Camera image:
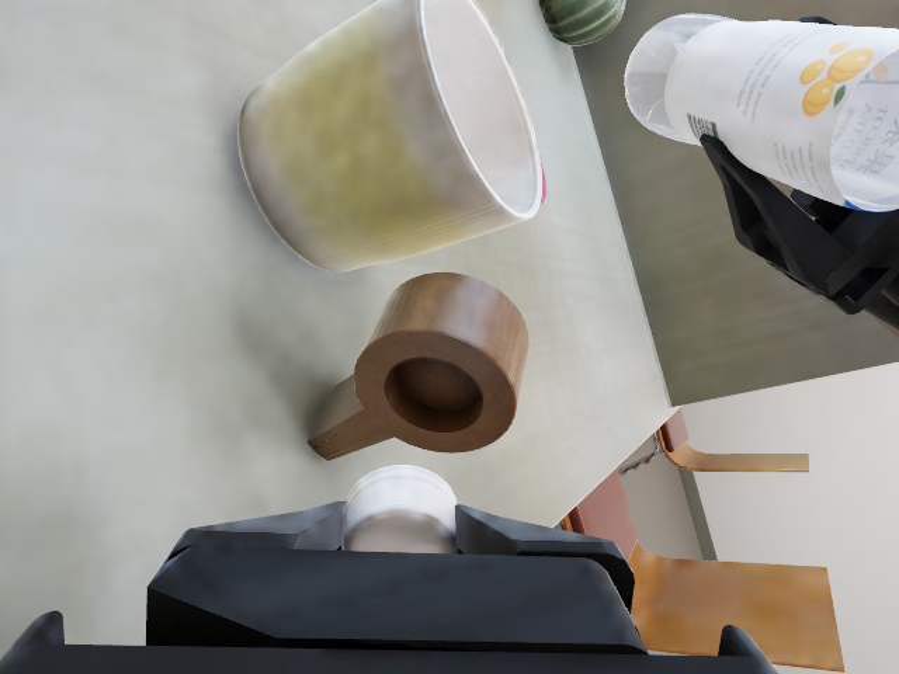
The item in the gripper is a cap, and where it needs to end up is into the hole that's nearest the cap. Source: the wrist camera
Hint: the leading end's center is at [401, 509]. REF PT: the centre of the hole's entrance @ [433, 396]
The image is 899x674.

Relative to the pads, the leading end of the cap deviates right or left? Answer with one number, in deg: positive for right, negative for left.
0

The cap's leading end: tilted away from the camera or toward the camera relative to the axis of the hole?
Away

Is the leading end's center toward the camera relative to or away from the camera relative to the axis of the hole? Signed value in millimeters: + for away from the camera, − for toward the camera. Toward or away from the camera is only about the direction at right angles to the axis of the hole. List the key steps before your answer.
Leading end at [401, 509], hole at [433, 396]
Gap along the axis ≈ 36.9 mm
Pushed straight in, it lands at [432, 417]
Its miss has a component of 20.1 px away from the camera
Scale that way ≈ 2.16 px/mm
Offset = 20.1 / 2.16 = 9.3 mm
Answer: 9.3
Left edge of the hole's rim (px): [384, 380]
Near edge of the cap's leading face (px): [413, 464]
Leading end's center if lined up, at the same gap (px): [402, 488]
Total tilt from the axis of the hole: 20 degrees
